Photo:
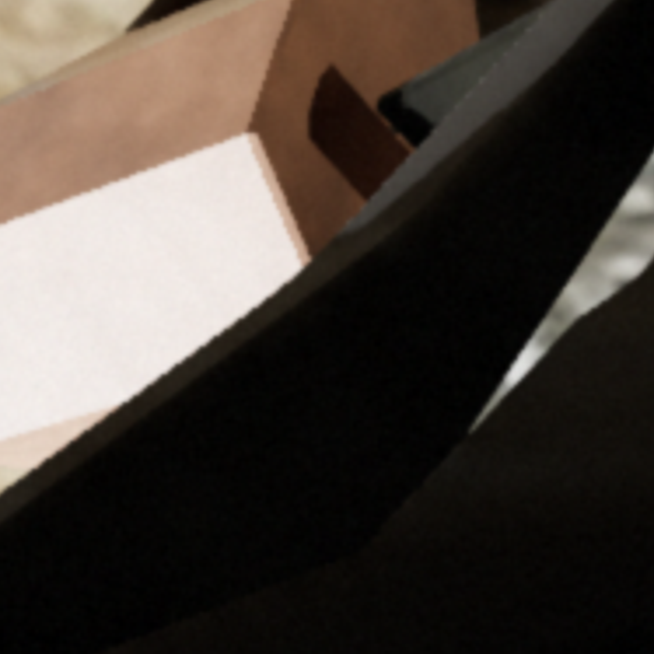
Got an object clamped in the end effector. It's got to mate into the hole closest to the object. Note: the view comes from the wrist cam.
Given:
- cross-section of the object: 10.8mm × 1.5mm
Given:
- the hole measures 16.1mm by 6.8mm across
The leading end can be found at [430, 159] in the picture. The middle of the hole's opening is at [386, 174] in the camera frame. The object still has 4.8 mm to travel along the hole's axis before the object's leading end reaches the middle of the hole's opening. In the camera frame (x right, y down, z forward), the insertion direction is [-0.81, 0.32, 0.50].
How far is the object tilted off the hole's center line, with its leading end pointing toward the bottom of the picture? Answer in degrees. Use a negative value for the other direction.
6.9
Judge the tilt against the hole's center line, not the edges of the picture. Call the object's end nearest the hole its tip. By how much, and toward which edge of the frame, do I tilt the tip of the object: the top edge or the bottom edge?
6.9° toward the top edge
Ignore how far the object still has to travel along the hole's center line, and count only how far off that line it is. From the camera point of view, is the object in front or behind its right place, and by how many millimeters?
In front, 2.1 mm
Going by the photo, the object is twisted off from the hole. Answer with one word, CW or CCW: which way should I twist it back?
CCW
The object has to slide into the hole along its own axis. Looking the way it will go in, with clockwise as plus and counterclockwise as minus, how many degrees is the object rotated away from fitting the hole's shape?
+6.0°
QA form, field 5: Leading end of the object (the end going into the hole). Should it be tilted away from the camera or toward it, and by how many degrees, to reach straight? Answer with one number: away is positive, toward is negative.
-6.8°
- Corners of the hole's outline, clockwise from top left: [326, 57], [463, 213], [445, 289], [302, 131]
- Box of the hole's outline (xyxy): [302, 57, 463, 289]
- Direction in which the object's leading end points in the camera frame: [-0.70, 0.42, 0.58]
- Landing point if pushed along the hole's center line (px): [370, 179]
